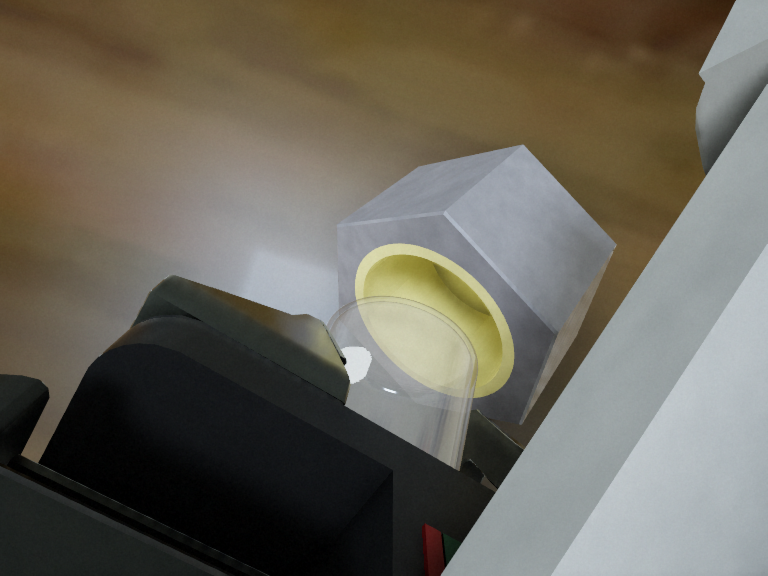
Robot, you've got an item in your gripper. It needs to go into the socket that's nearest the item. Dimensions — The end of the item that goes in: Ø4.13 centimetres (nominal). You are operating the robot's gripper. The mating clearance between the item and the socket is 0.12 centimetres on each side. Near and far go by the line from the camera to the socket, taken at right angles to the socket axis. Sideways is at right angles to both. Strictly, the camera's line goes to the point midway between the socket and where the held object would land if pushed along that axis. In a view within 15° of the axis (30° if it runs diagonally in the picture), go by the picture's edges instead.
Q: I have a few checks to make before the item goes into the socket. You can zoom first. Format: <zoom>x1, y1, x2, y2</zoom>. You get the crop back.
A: <zoom>270, 130, 620, 480</zoom>
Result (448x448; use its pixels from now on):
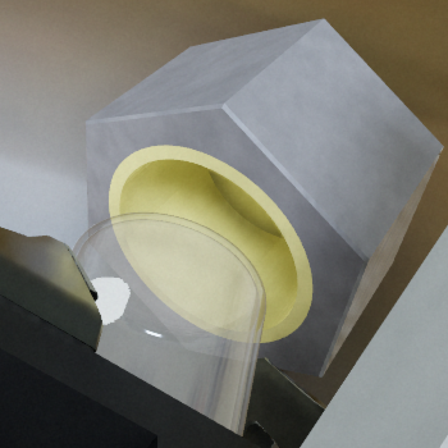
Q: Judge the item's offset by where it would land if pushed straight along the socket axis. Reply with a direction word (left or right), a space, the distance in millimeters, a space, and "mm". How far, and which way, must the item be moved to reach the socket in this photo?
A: right 1.3 mm
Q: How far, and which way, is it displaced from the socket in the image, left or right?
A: 1.3 mm left
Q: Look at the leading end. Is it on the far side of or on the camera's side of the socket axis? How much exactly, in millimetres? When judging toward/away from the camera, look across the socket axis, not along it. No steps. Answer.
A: 3.8 mm to the far side
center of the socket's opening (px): [201, 250]
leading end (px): [169, 274]
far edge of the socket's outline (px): [162, 291]
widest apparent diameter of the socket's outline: 211 px
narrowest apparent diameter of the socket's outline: 129 px
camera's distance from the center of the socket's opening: 14.0 cm
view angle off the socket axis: 52 deg
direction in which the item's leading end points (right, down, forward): [0.27, -0.68, 0.68]
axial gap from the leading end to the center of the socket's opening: 7.5 mm
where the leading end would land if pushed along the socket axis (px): [189, 253]
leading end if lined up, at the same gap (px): [181, 271]
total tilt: 21 deg
